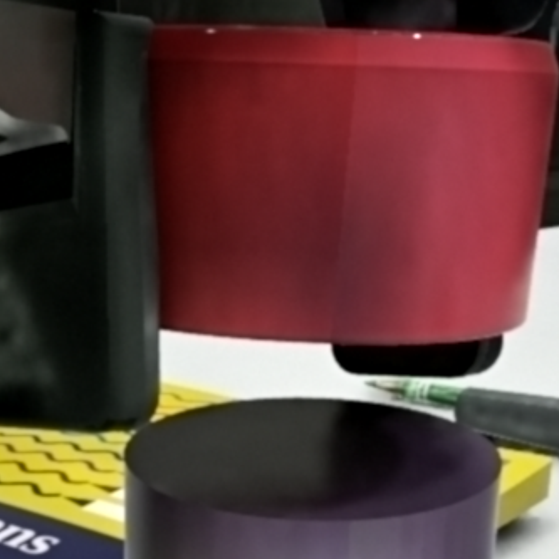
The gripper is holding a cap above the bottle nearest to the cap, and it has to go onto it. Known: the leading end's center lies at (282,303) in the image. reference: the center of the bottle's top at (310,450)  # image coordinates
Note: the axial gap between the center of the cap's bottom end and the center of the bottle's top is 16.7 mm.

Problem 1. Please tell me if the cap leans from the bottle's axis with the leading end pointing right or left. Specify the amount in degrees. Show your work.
Leading end at (282,303)
20 mm back along its center line: (298,110)
If it were straight, that would be at (290,111)
The difference has a component of 7.8 px right
At about 9.82 px/mm, that's 7.8 / 9.82 = 0.8 mm
Its top leans asin(0.8 / 20) = 2° that way, so its leading end points left
Answer: 2 deg left
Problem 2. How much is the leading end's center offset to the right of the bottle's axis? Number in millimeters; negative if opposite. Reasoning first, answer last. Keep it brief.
Leading end at (282,303), bottle at (310,450)
Gap along the axis ≈ 16.7 mm
Pushed straight on, it lands at (276,451)
Its miss has a component of 33.4 px left
Scale that way ≈ 9.06 px/mm
Offset = 33.4 / 9.06 = 3.7 mm
Answer: -3.7
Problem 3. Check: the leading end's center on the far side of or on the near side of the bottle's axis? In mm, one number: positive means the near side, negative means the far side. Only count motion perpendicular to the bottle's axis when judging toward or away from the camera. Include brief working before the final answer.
Leading end at (282,303), bottle at (310,450)
Gap along the axis ≈ 16.7 mm
Pushed straight on, it lands at (276,451)
Its miss has a component of 3.0 px to the near side
Scale that way ≈ 2.83 px/mm
Offset = 3.0 / 2.83 = 1.1 mm
Answer: +1.1
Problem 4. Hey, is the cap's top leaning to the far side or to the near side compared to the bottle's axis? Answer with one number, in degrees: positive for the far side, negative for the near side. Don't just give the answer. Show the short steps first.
If it were straight, the cap would be seen about 77° from end-on
It's seen about 82° from end-on
Its top leans 82 - 77 = 5° to the far side, so its leading end points to the near side
Answer: +5
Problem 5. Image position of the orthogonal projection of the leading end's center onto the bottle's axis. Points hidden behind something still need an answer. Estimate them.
(317,302)
